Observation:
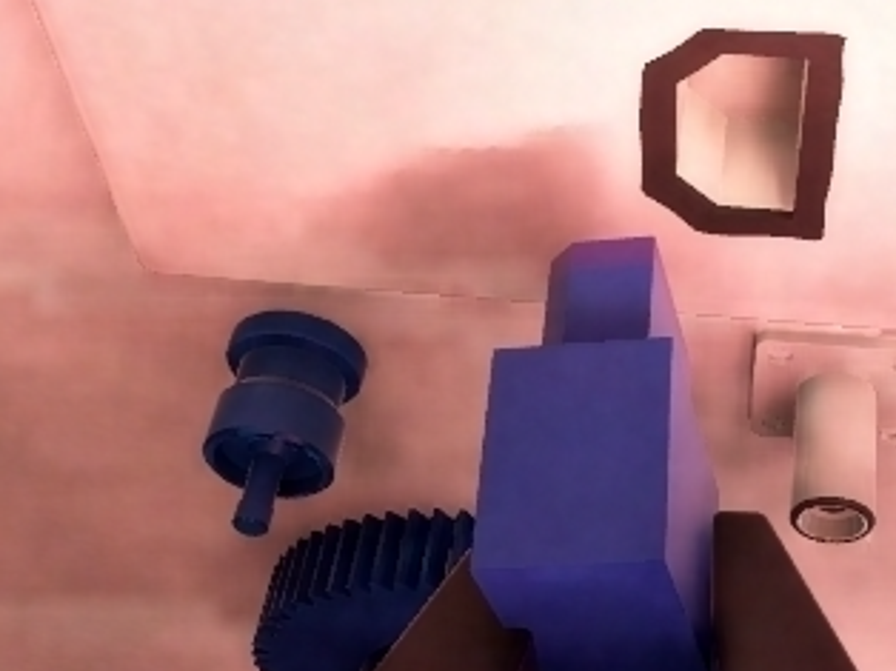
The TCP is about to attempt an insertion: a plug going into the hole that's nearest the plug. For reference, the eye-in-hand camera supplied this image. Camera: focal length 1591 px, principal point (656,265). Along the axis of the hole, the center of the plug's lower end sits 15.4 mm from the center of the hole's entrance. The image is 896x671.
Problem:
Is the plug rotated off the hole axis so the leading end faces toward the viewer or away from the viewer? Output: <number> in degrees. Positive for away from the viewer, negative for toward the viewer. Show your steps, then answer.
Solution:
If it were straight, the plug would be seen about 53° from end-on
It's seen about 54° from end-on
Its rear end leans 54 - 53 = 1° away from the viewer, so its leading end points toward the viewer
=> -1
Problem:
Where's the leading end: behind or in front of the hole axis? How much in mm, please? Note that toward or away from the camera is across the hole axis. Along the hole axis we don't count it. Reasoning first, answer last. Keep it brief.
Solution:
Leading end at (621,307), hole at (737,139)
Gap along the axis ≈ 15.4 mm
Pushed straight in, it lands at (642,157)
Its miss has a component of 28.7 px away from the viewer
Scale that way ≈ 8.46 px/mm
Offset = 28.7 / 8.46 = 3.4 mm
=> 3.4 mm behind
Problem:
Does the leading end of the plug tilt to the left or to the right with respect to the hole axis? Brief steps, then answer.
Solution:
Leading end at (621,307)
20 mm back along its center line: (607,547)
If it were straight, that would be at (588,543)
The difference has a component of 19.5 px to the right
At about 14.79 px/mm, that's 19.5 / 14.79 = 1.3 mm
Its rear end leans asin(1.3 / 20) = 4° that way, so its leading end points to the left
=> left
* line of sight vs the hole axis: 47 degrees
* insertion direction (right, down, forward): [0.10, -0.78, 0.62]
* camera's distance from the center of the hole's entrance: 12.7 cm
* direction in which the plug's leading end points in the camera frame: [0.03, -0.80, 0.60]
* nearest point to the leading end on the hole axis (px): (723,292)
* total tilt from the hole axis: 4 degrees
